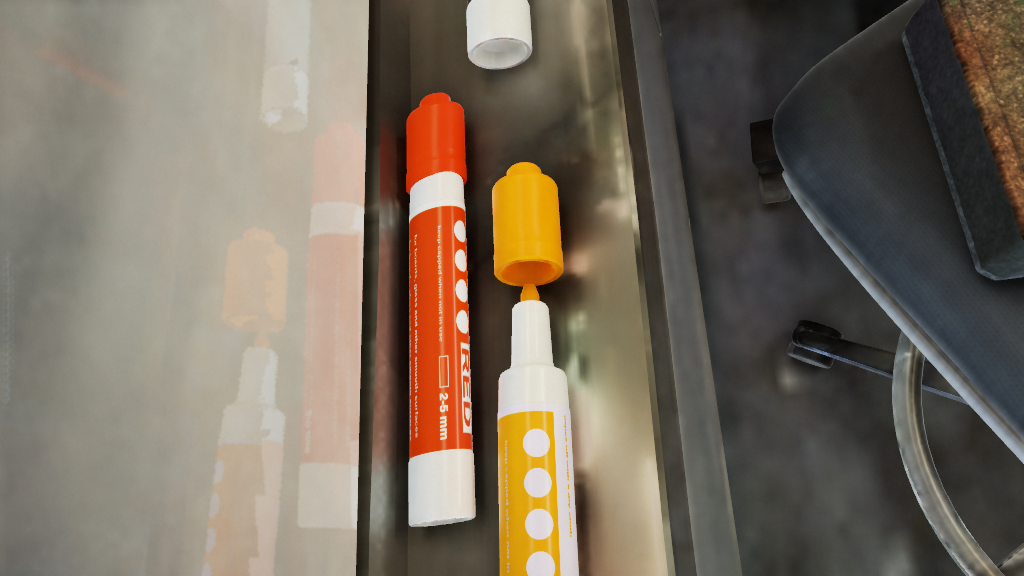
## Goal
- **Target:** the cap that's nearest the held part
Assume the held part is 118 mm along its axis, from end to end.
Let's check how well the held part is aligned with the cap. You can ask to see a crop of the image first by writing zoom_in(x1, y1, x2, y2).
zoom_in(440, 210, 610, 380)
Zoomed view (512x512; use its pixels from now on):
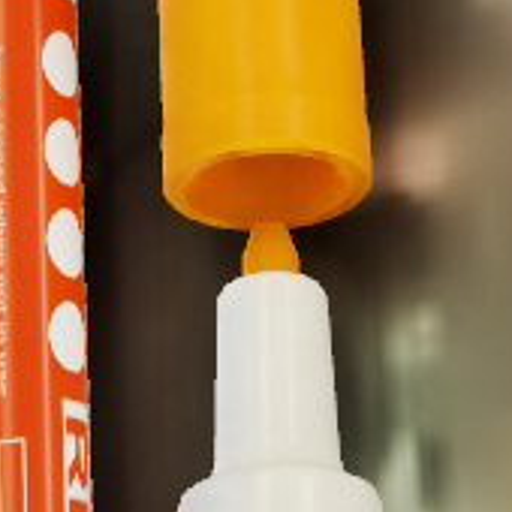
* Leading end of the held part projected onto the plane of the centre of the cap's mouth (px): (268, 206)
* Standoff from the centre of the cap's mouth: 1.8 mm

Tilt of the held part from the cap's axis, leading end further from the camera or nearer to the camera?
Further
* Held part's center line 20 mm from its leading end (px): (277, 442)

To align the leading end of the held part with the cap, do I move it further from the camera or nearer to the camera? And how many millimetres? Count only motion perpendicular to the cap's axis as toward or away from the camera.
Nearer, 3.4 mm

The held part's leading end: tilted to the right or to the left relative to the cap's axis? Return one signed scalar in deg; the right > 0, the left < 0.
1
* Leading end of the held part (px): (269, 225)
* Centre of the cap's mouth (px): (268, 190)
